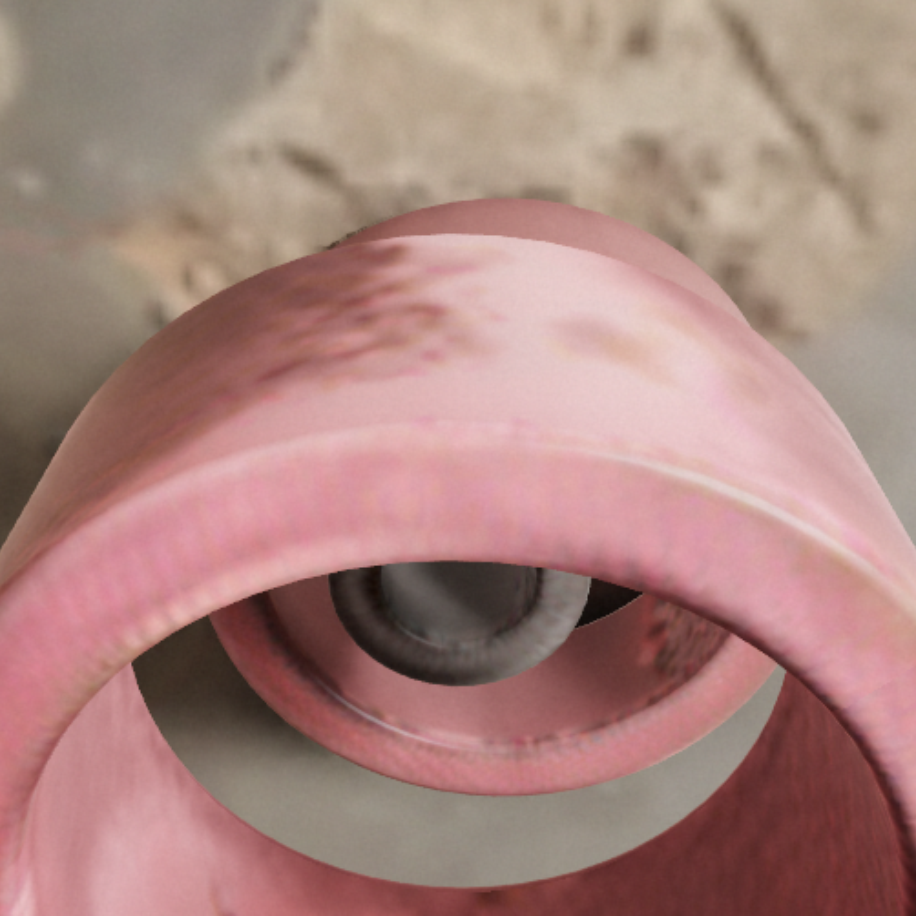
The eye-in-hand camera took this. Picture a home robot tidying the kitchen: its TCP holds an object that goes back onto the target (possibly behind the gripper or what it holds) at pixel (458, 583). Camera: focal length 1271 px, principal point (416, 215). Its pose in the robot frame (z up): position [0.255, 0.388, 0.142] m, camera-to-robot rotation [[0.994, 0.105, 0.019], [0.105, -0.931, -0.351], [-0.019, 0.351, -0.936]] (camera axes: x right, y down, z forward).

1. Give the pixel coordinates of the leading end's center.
(455, 631)
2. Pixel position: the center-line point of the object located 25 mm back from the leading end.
(455, 889)
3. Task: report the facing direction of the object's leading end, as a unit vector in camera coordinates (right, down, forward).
[0.03, -0.34, 0.94]
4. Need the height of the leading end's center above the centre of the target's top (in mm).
28.1 mm
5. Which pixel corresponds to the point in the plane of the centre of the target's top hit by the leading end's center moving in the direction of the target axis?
(453, 450)
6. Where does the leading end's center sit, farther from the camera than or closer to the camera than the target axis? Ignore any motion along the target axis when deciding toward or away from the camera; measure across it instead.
Closer
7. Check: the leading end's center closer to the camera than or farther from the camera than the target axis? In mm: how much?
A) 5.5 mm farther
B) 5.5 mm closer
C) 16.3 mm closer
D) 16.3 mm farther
C
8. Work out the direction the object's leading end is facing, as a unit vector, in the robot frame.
[0.01, -0.01, -1.00]
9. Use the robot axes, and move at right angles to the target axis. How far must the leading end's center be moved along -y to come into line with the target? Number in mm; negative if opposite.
16.1
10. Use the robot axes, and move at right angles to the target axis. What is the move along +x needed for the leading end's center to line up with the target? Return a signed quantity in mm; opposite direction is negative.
2.4
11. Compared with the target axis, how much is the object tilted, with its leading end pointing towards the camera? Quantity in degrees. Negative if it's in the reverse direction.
-1
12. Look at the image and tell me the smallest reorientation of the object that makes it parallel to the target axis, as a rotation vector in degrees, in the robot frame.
[0, 1, 0]
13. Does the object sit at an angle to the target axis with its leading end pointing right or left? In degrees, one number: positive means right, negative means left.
1
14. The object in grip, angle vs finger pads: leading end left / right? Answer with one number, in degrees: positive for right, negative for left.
0
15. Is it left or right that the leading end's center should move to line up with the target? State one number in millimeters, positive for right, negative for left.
0.3
